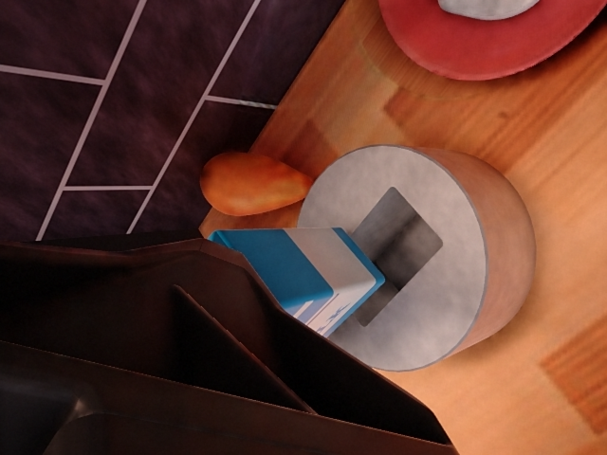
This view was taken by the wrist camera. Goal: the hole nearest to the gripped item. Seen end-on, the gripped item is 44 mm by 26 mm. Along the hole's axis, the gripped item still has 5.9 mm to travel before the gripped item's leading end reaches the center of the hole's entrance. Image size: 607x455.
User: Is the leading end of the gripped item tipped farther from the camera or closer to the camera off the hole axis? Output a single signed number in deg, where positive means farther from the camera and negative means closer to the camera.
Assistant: 13

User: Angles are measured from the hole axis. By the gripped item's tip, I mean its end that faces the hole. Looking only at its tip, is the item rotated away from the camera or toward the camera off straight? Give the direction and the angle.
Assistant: Away from the camera, 13°

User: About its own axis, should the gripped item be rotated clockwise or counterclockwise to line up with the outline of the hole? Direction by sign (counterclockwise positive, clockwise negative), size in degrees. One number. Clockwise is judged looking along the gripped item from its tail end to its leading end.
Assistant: 1

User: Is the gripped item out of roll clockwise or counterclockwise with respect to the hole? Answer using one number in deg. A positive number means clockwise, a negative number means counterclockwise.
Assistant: 1

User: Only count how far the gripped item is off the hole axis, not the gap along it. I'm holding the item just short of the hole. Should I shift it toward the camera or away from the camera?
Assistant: I should shift it toward the camera.

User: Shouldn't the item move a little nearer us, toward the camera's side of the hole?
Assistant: Yes

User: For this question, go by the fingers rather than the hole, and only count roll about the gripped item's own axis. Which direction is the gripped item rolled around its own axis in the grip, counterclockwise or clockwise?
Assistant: Clockwise

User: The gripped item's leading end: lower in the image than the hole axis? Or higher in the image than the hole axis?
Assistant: Lower

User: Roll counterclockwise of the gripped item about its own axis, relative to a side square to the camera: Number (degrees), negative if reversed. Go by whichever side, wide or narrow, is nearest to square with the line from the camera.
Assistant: 28
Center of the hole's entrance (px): (377, 258)
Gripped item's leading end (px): (324, 291)
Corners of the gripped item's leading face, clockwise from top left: (341, 224), (388, 279), (307, 356), (266, 303)
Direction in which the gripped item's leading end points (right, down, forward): [0.48, -0.01, 0.88]
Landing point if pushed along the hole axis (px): (333, 289)
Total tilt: 13°
